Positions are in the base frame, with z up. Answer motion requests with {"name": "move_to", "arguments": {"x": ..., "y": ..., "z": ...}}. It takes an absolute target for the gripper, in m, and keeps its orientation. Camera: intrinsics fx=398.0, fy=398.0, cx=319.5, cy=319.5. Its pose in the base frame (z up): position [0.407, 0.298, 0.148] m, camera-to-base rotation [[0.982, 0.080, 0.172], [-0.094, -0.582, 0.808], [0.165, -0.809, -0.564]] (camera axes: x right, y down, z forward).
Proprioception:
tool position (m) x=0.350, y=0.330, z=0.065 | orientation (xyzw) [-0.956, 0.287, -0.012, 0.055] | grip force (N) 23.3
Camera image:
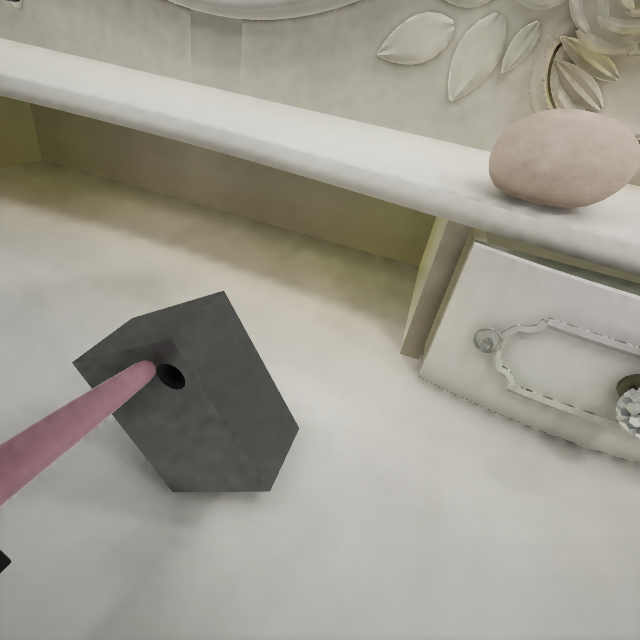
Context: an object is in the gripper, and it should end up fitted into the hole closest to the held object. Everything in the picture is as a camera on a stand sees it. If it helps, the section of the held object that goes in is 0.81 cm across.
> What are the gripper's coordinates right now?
x=0.350, y=0.330, z=0.065
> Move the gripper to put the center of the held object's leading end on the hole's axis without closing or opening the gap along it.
{"name": "move_to", "arguments": {"x": 0.354, "y": 0.328, "z": 0.062}}
